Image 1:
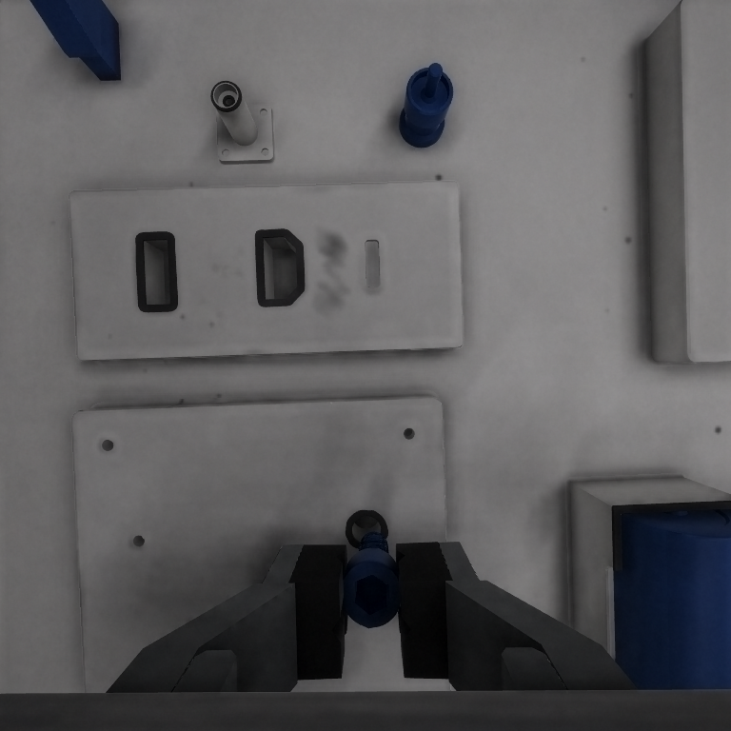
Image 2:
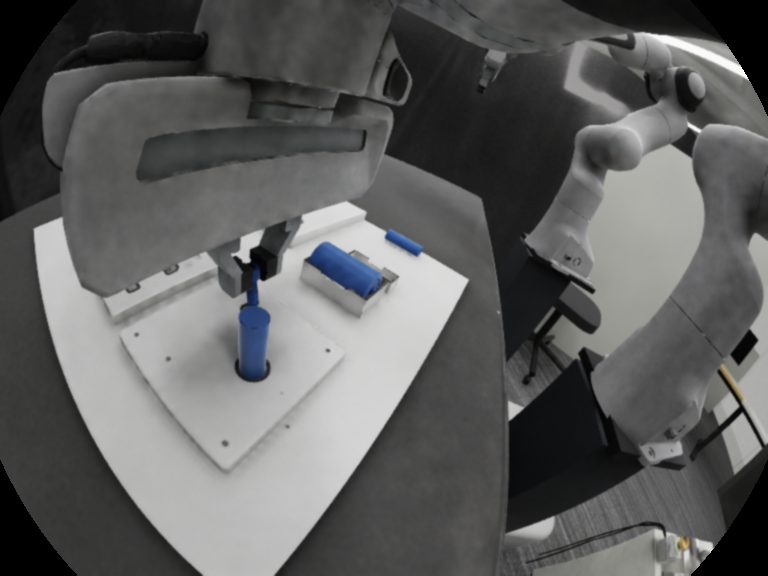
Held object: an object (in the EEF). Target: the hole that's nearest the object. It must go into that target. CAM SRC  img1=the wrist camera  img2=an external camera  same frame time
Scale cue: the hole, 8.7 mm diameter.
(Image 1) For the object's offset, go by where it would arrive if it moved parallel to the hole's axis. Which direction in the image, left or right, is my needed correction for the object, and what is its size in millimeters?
Left, 1.9 mm
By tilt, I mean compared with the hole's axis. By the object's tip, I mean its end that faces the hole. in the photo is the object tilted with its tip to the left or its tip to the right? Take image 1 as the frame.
right
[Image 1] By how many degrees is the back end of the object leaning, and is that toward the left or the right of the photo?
3°, toward the left.
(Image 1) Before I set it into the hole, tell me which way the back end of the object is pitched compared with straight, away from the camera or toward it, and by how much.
Toward the camera by 11°
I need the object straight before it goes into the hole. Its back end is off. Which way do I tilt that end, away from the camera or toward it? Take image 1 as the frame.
Away from the camera.
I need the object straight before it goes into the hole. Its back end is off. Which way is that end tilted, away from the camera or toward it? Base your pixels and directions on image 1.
Toward the camera.
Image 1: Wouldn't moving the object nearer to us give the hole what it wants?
Yes
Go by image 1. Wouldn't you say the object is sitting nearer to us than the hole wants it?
No
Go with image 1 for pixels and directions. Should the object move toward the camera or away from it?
toward
